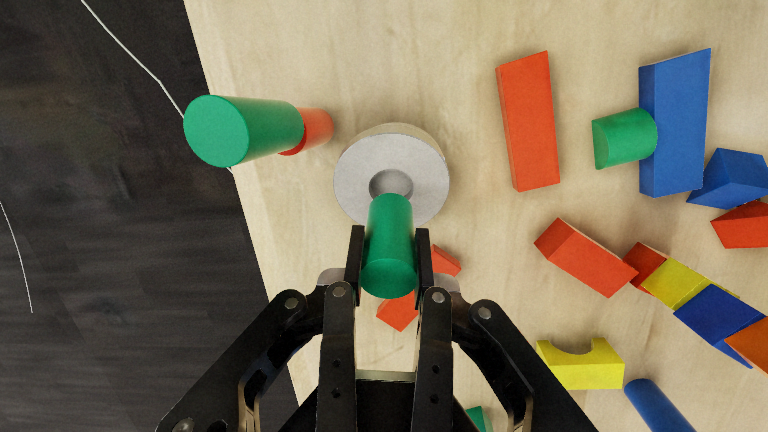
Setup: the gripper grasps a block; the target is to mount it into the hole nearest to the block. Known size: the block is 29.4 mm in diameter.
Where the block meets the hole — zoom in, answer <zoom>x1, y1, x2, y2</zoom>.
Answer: <zoom>300, 120, 500, 320</zoom>
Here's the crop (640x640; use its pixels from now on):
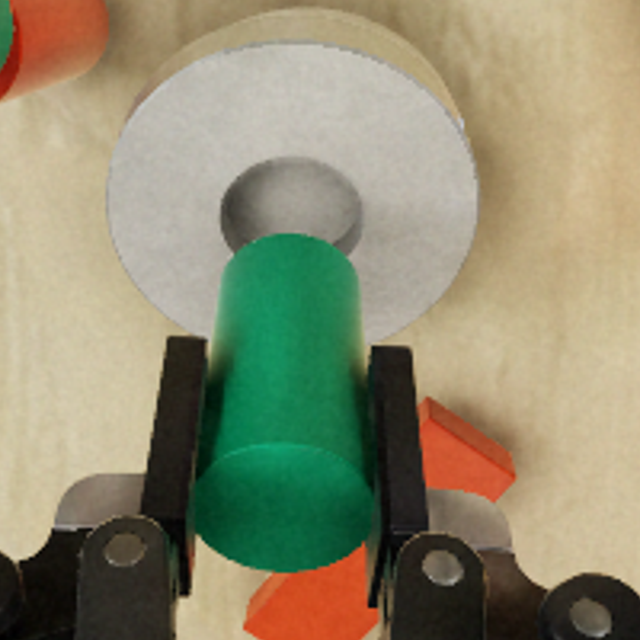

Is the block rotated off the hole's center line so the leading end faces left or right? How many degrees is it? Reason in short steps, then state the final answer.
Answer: Leading end at (289, 292)
50 mm back along its center line: (283, 468)
If it were straight, that would be at (286, 476)
The difference has a component of 2.5 px left
At about 6.13 px/mm, that's 2.5 / 6.13 = 0.4 mm
Its rear end leans asin(0.4 / 50) = 0° that way
Answer: 0 degrees

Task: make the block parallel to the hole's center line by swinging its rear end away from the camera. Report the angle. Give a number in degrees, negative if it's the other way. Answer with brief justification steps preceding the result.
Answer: If it were straight, the block would be seen about 37° from end-on
It's seen about 35° from end-on
Its rear end leans 37 - 35 = 2° closer to the camera, so its leading end points farther from the camera
Answer: +2

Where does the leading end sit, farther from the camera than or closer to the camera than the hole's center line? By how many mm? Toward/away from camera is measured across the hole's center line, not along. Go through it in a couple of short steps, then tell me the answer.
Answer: Leading end at (289, 292), hole at (291, 220)
Gap along the axis ≈ 21.2 mm
Pushed straight in, it lands at (290, 235)
Its miss has a component of 15.1 px farther from the camera
Scale that way ≈ 3.76 px/mm
Offset = 15.1 / 3.76 = 4.0 mm
Answer: farther, 4.0 mm
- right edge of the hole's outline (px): (364, 221)
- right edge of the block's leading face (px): (360, 294)
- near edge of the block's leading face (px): (291, 231)
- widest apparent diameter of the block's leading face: 142 px
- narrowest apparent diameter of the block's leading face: 116 px
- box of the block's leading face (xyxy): [219, 231, 361, 348]
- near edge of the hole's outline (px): (292, 156)
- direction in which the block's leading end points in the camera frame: [0.04, -0.58, 0.81]
